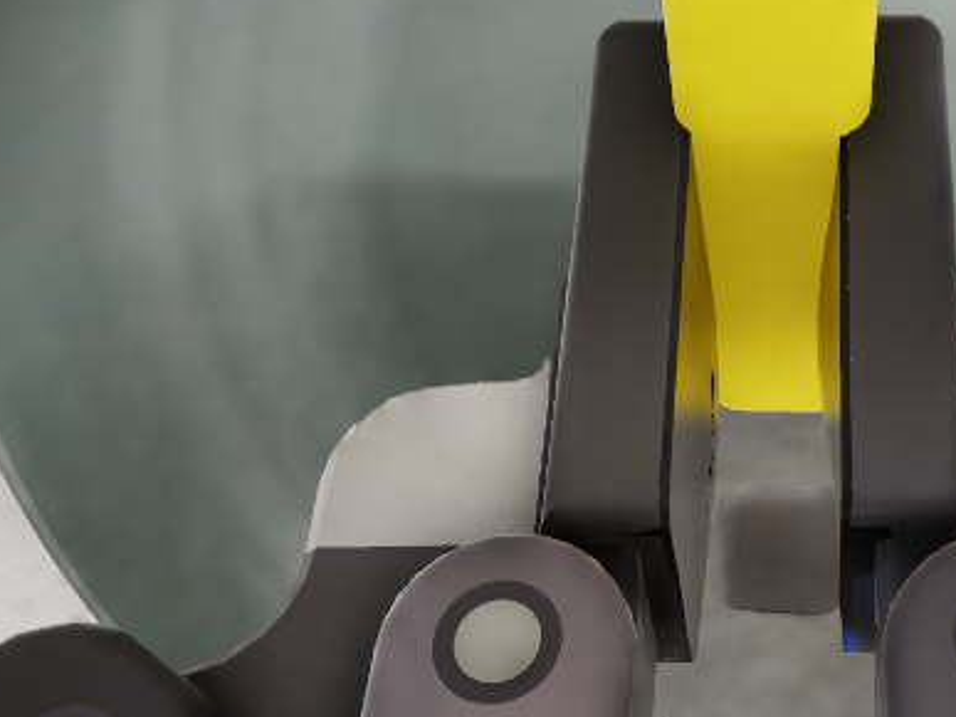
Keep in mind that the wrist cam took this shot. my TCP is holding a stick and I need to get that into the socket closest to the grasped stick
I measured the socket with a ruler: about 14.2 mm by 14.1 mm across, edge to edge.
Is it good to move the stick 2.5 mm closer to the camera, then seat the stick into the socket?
No. Swing the stick's back end 4° farther from the camera, pivoting on its leading end. Turn it 3° clockwise, as seen from its back end. Then make that move, and push it straight in.
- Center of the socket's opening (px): x=782, y=546
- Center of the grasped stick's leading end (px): x=779, y=360
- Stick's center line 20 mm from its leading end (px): x=776, y=223
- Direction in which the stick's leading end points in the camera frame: [0.00, 0.56, 0.83]
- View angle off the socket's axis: 26°
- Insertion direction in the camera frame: [0.00, 0.61, 0.79]

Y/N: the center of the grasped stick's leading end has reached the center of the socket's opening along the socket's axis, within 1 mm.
No
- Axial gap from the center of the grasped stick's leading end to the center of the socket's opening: 30.0 mm
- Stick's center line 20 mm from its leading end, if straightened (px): x=777, y=208
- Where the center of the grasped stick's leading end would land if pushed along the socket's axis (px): x=782, y=524
